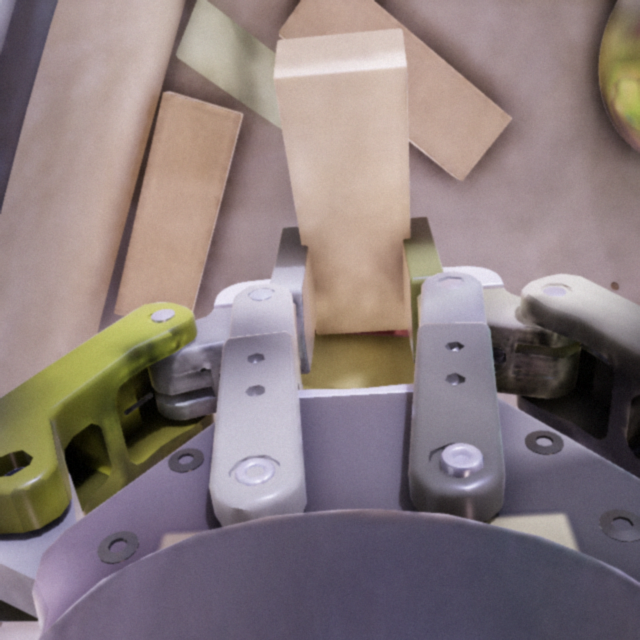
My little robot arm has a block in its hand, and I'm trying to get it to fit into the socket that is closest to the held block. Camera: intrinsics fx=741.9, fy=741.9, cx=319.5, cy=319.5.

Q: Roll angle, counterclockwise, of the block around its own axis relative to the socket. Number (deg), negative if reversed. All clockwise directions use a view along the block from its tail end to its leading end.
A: -1.0

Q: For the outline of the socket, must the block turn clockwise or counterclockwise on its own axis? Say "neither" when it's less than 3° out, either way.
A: neither

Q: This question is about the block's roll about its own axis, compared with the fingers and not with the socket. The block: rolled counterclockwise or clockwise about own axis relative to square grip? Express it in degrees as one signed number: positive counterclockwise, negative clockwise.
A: -0.5

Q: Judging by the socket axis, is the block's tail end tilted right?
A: no

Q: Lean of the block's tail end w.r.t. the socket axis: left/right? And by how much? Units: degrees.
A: left, 11.7°

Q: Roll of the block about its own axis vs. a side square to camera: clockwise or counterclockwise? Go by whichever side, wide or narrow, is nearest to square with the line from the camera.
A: clockwise

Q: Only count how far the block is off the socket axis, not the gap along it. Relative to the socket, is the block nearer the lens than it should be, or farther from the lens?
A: Nearer
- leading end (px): (363, 312)
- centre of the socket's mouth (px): (361, 310)
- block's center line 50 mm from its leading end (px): (349, 159)
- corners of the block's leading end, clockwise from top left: (317, 295), (408, 289), (412, 330), (316, 335)
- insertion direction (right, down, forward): [-0.09, 0.63, 0.77]
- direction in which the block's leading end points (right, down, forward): [0.11, 0.66, 0.74]
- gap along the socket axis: 2.8 mm
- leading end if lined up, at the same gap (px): (363, 304)
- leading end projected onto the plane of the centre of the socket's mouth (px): (362, 318)
